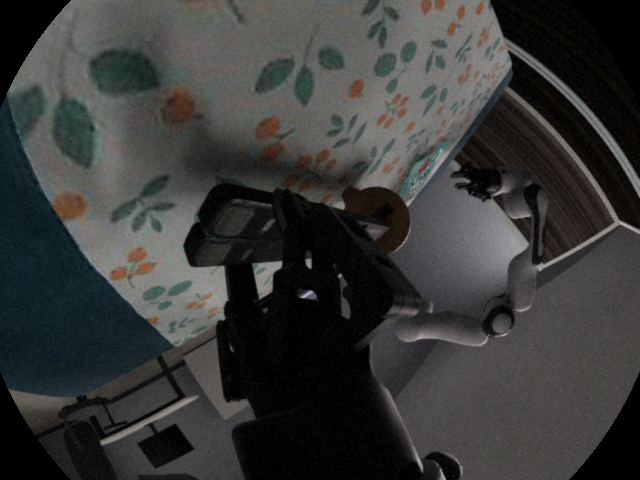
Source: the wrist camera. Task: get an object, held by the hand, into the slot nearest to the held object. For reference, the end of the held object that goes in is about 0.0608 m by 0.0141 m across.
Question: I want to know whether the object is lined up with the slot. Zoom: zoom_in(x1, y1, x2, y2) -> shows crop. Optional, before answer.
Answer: zoom_in(320, 170, 430, 280)
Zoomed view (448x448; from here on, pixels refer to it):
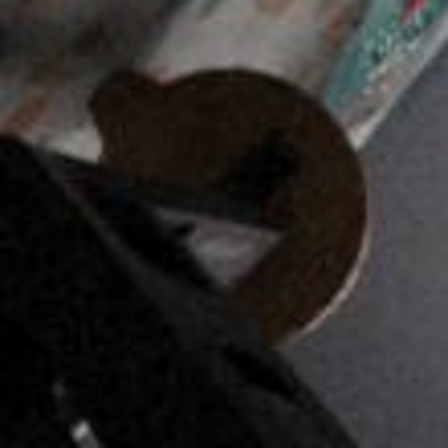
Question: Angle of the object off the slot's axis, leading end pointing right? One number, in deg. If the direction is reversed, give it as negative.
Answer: 9
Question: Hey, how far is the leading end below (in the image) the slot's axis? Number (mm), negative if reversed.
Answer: 24.8
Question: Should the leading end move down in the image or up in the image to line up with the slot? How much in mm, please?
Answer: up, 24.8 mm
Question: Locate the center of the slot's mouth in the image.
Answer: (223, 209)
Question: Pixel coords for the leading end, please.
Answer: (216, 275)
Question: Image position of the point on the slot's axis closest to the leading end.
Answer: (220, 208)
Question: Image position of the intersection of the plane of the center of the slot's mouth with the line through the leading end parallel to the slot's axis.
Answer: (218, 275)
